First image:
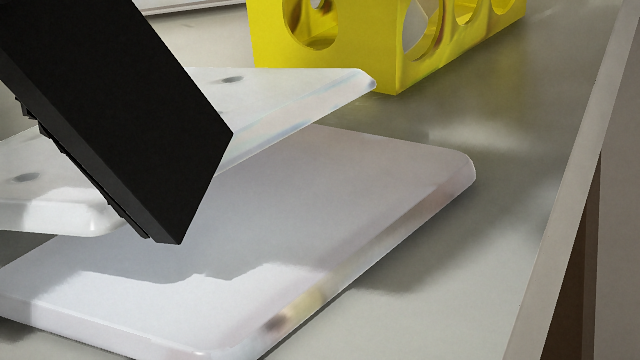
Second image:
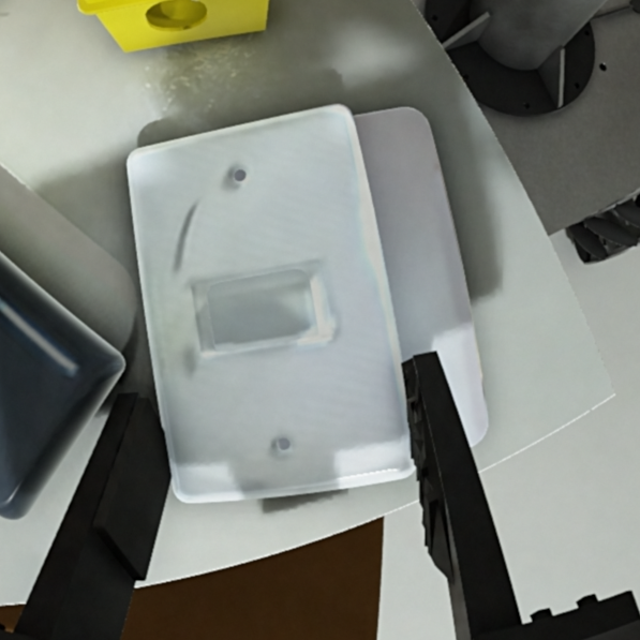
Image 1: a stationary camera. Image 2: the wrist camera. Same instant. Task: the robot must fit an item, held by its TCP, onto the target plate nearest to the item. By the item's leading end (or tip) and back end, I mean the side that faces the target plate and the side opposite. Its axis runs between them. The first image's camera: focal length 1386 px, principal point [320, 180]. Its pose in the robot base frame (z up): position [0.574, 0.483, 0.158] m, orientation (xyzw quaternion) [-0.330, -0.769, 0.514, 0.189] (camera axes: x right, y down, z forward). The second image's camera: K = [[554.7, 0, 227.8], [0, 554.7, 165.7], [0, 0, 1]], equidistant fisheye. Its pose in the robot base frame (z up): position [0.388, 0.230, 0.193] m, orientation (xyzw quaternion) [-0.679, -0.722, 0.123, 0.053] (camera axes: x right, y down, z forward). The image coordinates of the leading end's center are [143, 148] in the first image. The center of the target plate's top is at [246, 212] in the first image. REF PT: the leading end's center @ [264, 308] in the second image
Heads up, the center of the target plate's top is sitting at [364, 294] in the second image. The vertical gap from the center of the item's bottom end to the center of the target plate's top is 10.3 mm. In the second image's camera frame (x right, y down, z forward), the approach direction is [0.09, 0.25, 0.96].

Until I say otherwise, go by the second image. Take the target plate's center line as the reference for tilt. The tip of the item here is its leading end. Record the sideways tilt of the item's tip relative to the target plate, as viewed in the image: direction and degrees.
Right, 8°
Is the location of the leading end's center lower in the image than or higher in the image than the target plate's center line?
lower
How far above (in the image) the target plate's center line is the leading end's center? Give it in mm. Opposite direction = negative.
-3.8
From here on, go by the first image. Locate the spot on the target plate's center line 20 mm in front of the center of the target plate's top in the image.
[240, 133]
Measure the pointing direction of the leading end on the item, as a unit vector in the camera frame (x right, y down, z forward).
[0.16, 0.94, 0.31]
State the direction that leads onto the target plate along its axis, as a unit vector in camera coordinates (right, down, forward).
[0.05, 0.91, 0.40]
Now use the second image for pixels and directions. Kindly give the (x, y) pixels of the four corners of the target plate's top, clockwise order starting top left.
[226, 137], [424, 102], [492, 443], [285, 490]
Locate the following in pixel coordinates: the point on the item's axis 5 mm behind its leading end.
[261, 309]
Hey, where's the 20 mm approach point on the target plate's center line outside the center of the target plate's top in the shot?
[375, 292]
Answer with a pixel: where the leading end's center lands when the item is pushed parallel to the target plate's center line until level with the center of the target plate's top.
[265, 308]
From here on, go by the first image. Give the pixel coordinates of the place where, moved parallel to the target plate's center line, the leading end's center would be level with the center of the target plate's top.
[147, 187]
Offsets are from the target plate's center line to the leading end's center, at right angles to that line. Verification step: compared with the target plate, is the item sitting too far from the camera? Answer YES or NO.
YES
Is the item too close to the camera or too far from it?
Too far
